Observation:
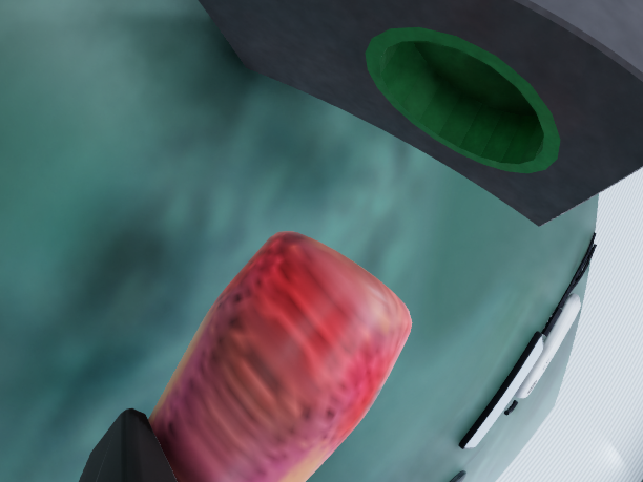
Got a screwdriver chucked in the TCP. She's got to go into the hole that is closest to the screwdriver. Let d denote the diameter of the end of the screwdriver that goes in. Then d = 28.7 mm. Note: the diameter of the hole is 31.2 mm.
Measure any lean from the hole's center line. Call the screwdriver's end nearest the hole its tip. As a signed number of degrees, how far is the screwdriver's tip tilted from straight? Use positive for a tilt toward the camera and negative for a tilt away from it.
-7.4°
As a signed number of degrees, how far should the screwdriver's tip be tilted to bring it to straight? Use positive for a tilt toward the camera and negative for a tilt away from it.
+7.4°
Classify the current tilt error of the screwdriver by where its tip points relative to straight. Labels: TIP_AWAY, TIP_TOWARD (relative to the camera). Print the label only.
TIP_AWAY
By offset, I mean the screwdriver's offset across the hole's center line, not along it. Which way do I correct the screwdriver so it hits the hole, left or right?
right
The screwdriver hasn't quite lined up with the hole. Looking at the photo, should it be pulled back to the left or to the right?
It should be pulled back to the right.
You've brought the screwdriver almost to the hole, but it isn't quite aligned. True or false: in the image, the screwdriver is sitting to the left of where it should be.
True
